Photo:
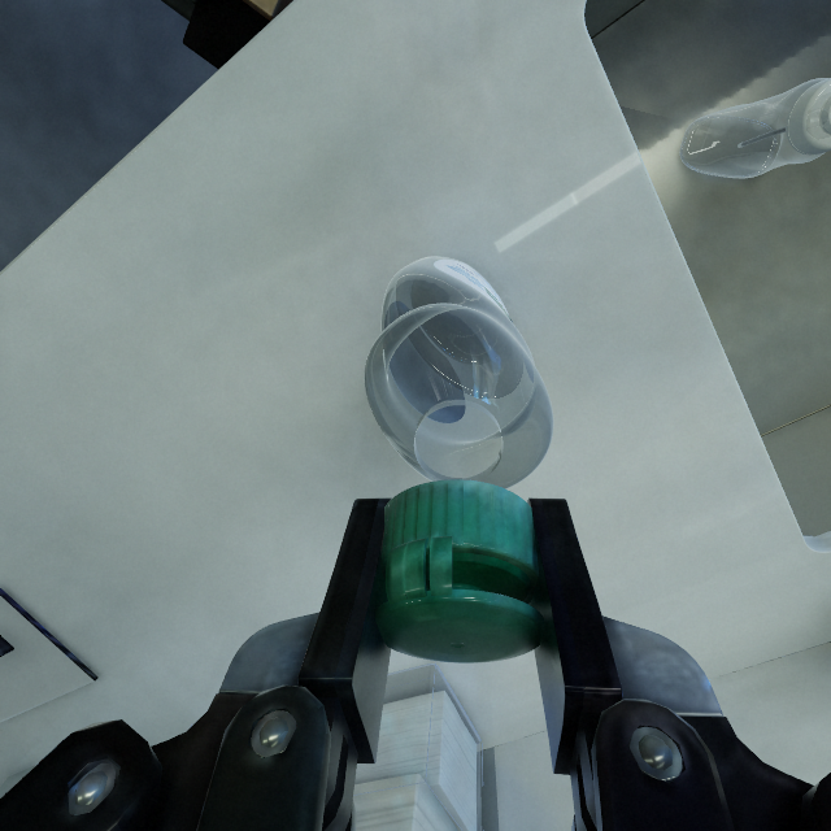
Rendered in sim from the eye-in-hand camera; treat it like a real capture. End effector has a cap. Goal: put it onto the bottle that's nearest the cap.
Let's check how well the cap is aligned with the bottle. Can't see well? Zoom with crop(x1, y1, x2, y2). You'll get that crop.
crop(290, 310, 690, 710)
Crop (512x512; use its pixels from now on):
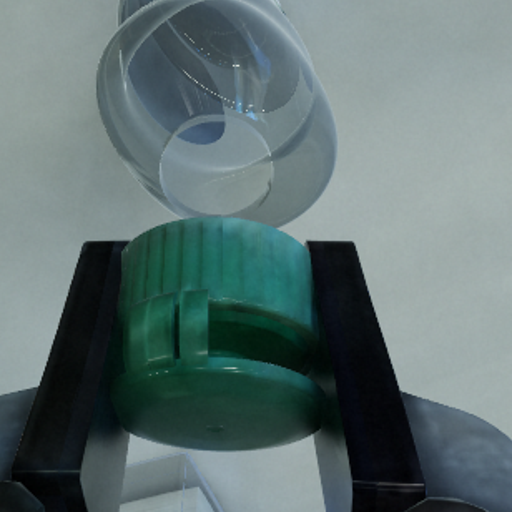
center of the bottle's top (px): [215, 165]
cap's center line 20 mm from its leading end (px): [215, 411]
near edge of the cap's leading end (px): [217, 215]
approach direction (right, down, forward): [0.09, -0.37, 0.92]
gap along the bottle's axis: 39 mm
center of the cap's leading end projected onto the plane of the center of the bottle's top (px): [216, 166]
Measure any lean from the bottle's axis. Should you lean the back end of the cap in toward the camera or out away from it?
toward
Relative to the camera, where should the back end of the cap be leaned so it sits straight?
Toward the camera
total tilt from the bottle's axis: 24°
